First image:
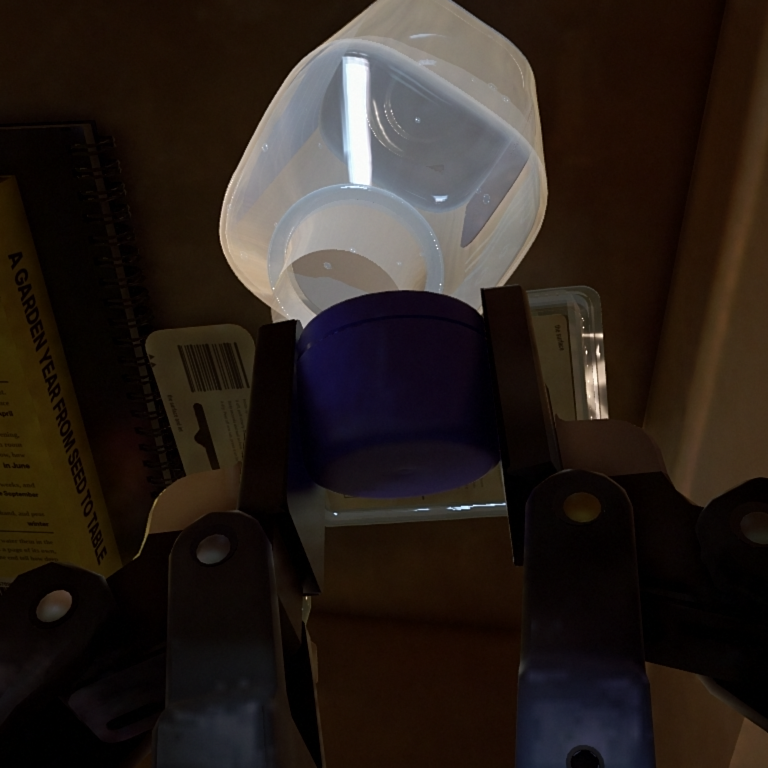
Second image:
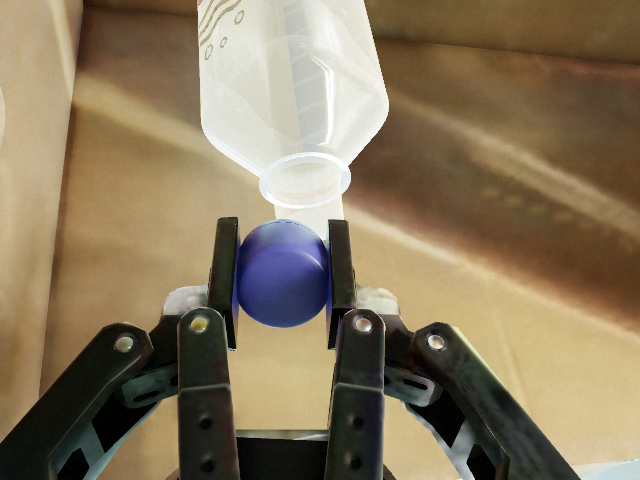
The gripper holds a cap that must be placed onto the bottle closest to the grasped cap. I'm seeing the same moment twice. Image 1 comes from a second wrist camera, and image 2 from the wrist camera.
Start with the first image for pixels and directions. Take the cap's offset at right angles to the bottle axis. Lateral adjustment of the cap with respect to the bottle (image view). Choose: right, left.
Left

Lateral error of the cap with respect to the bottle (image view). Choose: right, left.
Right

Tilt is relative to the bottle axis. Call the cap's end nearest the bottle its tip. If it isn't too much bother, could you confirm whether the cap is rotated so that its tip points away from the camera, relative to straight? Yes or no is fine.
No

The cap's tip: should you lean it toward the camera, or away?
away

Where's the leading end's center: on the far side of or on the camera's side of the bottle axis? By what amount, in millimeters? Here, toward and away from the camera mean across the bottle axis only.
5.2 mm to the camera's side

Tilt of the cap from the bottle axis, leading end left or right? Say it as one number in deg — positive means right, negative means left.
-20.5
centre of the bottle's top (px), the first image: [337, 314]
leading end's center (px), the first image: [392, 337]
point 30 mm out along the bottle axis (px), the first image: [298, 406]
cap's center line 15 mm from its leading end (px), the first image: [400, 427]
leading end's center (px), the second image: [283, 258]
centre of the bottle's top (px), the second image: [311, 226]
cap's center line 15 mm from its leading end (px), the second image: [282, 279]
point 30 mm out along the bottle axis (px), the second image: [322, 307]
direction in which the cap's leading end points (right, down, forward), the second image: [-0.06, -0.40, 0.92]
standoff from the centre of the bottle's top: 11.2 mm
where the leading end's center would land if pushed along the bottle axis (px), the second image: [279, 229]
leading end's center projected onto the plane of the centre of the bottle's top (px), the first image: [400, 306]
